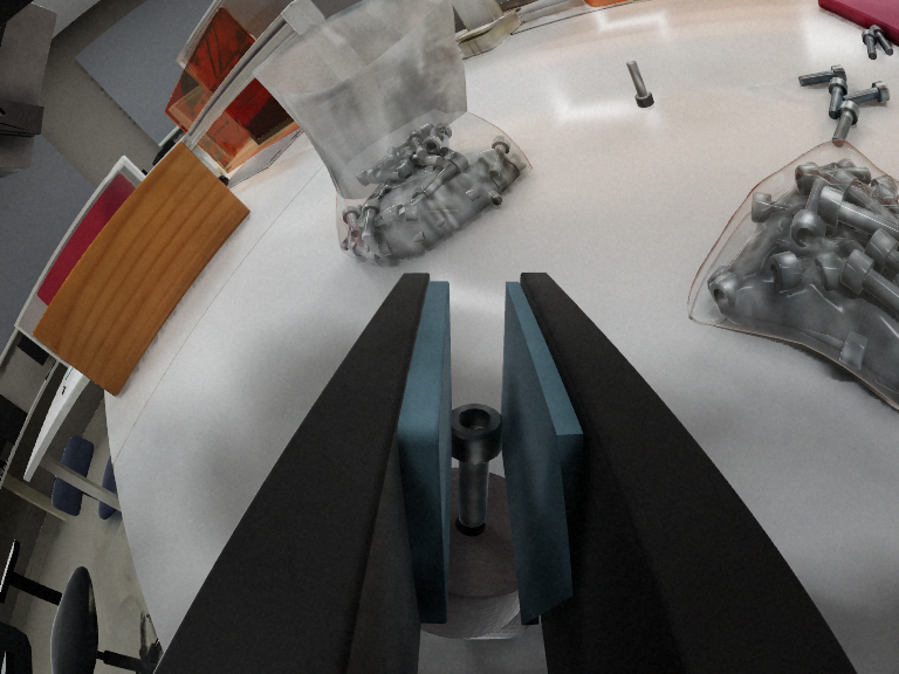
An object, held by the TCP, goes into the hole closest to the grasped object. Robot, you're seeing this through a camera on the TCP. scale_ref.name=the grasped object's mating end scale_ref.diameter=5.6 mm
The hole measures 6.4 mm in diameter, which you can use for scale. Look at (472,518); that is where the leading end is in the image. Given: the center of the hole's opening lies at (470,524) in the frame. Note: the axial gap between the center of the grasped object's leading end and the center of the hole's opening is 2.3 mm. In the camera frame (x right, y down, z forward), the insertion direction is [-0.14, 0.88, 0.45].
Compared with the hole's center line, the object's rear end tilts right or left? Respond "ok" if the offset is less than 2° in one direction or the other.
Left

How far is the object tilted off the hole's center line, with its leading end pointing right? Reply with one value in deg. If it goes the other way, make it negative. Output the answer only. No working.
9

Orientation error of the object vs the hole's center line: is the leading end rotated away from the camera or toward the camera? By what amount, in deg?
Away, 3°

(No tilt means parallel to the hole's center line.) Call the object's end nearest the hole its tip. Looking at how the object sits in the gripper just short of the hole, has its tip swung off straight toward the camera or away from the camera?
Its tip has swung 3° away from the camera.

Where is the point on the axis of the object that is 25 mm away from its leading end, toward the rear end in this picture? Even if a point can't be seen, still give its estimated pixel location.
(474,423)

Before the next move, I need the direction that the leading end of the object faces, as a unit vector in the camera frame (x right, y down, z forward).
[0.02, 0.89, 0.45]

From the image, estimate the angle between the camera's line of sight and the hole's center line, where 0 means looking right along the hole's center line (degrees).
40°

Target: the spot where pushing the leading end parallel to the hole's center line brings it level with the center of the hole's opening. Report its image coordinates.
(470,525)

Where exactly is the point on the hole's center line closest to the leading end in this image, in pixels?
(472,517)
